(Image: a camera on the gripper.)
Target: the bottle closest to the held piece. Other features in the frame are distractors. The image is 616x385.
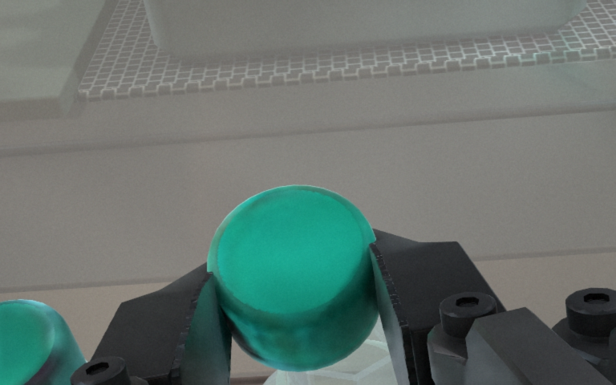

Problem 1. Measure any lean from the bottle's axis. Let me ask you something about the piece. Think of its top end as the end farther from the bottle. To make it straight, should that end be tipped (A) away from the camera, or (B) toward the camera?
A
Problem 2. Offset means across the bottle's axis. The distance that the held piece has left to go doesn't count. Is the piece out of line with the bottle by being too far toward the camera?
No
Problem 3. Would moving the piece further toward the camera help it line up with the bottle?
Yes
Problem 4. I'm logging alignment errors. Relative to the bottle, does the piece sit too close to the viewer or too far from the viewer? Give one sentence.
It sits too far from the viewer.
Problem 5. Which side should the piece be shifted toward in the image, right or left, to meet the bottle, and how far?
Right, 7 mm
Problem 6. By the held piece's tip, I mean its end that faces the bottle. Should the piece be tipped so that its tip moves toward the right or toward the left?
Its tip should move toward the left.
